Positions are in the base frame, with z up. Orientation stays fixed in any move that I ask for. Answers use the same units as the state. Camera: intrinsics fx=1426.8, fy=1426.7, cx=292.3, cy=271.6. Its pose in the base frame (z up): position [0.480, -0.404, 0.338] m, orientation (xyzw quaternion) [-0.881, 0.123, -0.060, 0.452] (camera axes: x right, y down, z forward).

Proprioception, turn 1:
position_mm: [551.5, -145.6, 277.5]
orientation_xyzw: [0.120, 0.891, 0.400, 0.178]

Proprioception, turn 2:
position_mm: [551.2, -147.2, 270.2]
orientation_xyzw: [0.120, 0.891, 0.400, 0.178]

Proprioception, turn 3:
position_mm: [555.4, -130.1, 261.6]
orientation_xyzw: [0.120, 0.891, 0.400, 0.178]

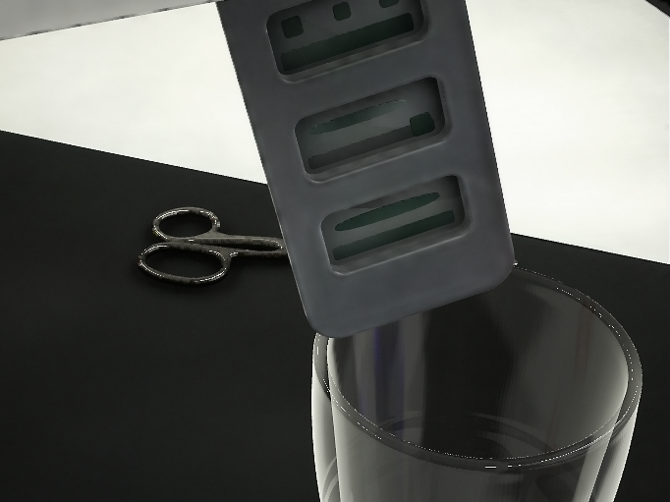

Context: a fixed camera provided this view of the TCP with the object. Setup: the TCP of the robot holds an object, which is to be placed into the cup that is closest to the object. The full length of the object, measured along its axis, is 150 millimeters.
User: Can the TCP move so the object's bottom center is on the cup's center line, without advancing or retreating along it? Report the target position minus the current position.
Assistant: [15.2, -2.6, 0.0]
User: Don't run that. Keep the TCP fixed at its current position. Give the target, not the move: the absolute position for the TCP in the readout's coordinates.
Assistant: [555.4, -130.1, 261.6]
